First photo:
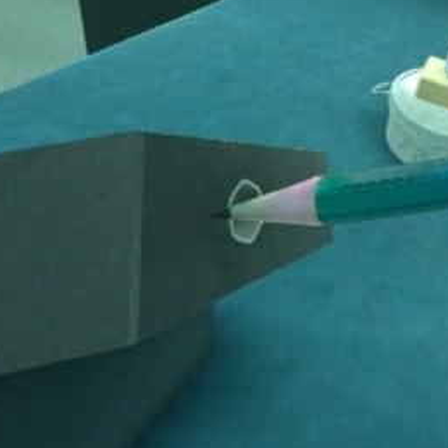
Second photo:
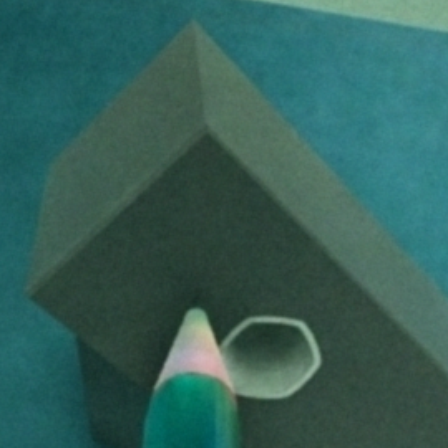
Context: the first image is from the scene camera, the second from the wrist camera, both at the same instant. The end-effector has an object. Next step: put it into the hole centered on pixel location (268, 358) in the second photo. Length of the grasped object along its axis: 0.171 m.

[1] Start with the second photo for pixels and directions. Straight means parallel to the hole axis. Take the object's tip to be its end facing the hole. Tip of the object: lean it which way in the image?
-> Left
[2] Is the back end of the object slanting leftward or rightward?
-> It slants leftward.
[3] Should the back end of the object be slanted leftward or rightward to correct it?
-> It should be slanted rightward.
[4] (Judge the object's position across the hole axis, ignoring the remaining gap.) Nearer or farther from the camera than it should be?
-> nearer
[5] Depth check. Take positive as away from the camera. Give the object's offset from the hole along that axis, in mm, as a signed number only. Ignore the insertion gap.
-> -9
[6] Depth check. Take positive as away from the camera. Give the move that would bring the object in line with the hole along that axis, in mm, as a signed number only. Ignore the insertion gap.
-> +9
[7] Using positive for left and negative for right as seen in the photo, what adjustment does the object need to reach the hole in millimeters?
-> -6 mm
